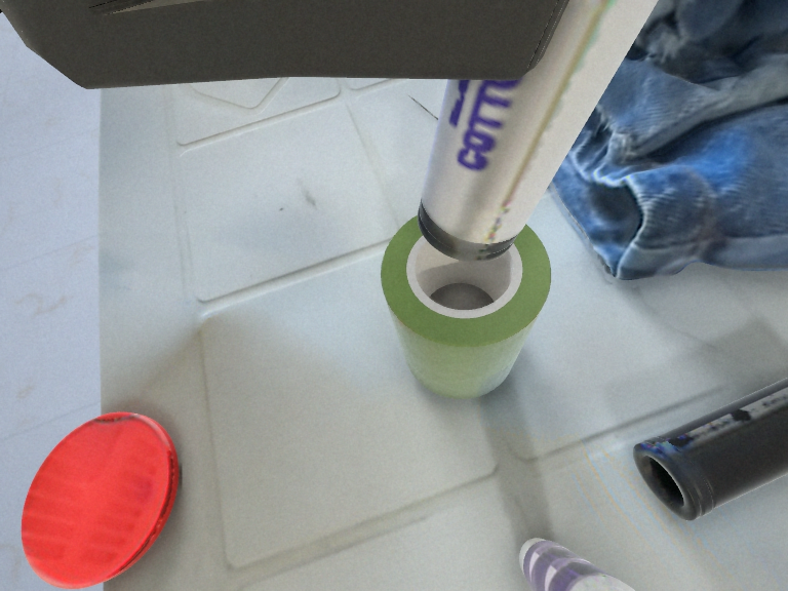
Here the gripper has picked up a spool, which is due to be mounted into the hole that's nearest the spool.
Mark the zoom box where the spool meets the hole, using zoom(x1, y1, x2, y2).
zoom(260, 40, 650, 430)
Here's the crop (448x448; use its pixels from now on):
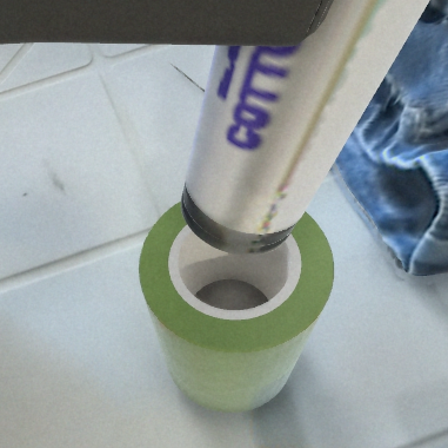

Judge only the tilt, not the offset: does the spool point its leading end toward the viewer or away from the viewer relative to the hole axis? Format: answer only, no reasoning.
toward

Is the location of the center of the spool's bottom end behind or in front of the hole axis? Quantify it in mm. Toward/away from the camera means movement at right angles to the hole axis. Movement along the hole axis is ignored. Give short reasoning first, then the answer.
Leading end at [236, 211], hole at [233, 259]
Gap along the axis ≈ 15.8 mm
Pushed straight in, it lands at [233, 259]
Its miss has a component of 0.9 px away from the viewer
Scale that way ≈ 4.18 px/mm
Offset = 0.9 / 4.18 = 0.2 mm
So: 0.2 mm behind

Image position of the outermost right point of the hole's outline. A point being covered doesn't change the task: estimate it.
[291, 262]

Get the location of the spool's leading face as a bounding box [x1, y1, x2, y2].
[180, 171, 291, 256]

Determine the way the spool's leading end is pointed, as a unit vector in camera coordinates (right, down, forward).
[-0.12, 0.53, 0.84]

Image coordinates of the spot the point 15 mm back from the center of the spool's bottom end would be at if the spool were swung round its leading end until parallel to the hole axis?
[240, 145]
